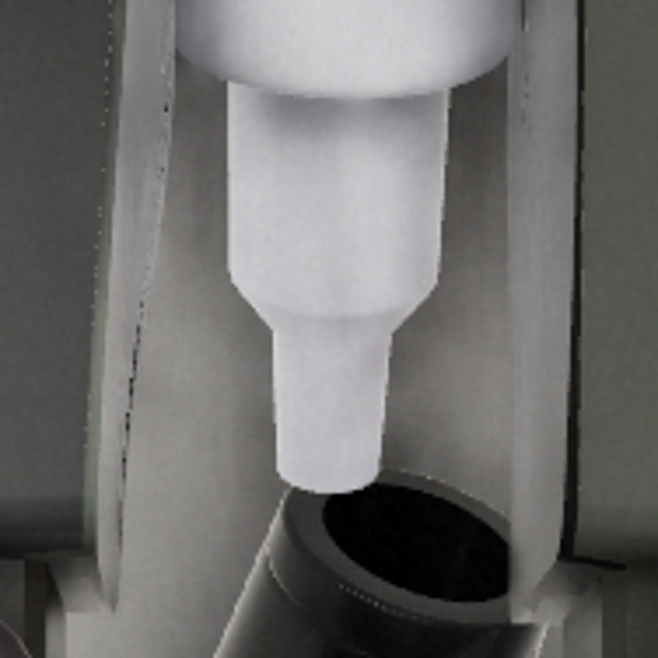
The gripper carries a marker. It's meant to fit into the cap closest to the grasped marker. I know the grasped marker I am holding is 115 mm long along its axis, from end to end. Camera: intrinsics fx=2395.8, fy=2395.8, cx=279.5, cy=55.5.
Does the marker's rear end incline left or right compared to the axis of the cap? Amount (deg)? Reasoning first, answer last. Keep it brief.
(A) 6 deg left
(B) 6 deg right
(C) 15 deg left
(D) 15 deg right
Leading end at (327, 485)
20 mm back along its center line: (338, 122)
If it were straight, that would be at (446, 138)
The difference has a component of 107.3 px left
At about 20.45 px/mm, that's 107.3 / 20.45 = 5.2 mm
Its rear end leans asin(5.2 / 20) = 15° that way, so its leading end points right
So: C
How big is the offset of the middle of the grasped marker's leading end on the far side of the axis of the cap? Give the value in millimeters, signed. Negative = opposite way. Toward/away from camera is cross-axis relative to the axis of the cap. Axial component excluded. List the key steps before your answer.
Leading end at (327, 485), cap at (420, 541)
Gap along the axis ≈ 3.2 mm
Pushed straight in, it lands at (309, 537)
Its miss has a component of 36.1 px to the near side
Scale that way ≈ 9.24 px/mm
Offset = 36.1 / 9.24 = 3.9 mm
So: -3.9
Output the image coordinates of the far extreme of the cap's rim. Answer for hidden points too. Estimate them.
(434, 495)
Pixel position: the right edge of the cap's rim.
(518, 577)
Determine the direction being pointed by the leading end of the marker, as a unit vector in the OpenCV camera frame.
[-0.02, 0.94, 0.33]
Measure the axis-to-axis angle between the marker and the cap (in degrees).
15
